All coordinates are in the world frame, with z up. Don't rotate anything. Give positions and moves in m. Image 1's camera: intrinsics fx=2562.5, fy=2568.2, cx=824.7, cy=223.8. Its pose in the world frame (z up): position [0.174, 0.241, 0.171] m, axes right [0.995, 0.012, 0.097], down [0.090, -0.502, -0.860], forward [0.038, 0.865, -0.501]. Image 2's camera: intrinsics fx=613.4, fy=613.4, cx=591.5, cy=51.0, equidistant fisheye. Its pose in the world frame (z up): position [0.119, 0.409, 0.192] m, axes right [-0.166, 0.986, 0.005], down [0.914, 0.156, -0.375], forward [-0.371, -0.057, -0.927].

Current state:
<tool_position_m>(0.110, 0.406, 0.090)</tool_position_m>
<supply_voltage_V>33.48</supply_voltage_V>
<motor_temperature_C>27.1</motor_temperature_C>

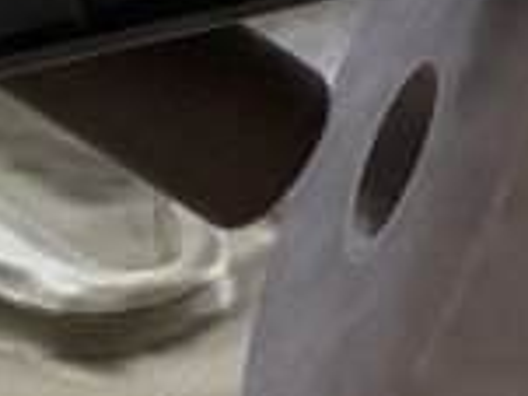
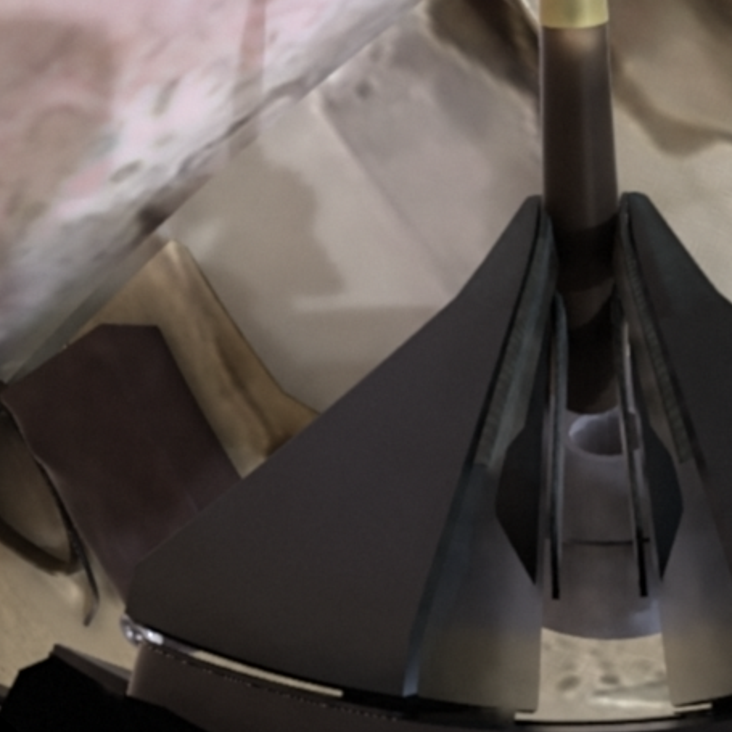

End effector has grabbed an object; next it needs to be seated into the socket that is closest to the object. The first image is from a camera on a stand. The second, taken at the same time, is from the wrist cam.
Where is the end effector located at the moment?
(0.110, 0.406, 0.090)
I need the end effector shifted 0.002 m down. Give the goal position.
(0.110, 0.406, 0.088)
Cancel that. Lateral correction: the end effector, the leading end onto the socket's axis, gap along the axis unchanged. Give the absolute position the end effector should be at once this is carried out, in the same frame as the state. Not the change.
(0.110, 0.410, 0.092)
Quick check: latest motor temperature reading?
27.1 C
